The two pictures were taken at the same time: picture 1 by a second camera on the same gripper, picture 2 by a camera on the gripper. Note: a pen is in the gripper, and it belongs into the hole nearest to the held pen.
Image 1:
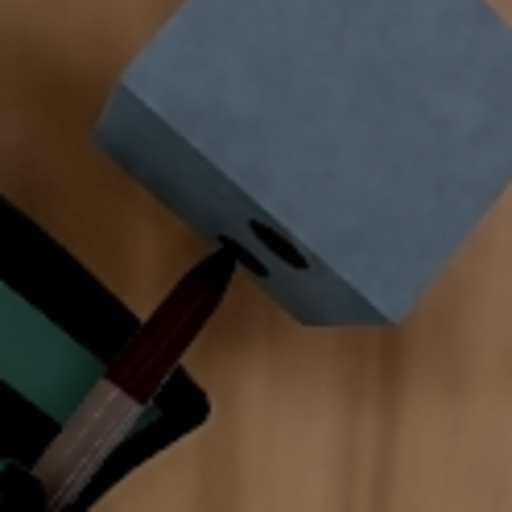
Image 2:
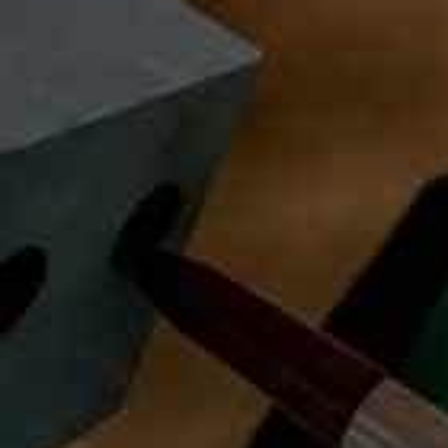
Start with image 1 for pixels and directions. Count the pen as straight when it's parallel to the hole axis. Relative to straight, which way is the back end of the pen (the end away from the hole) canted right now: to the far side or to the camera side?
Camera side
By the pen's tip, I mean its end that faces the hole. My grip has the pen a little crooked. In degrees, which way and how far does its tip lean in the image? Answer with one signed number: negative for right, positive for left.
2°
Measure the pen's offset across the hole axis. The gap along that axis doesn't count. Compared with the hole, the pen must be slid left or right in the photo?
Right
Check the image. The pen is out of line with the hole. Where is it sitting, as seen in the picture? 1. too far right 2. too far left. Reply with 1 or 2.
2
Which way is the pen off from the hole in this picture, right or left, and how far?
Left, 3 mm
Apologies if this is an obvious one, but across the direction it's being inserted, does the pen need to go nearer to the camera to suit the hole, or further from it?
further
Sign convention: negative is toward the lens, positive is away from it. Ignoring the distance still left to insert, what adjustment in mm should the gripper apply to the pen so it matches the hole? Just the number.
3
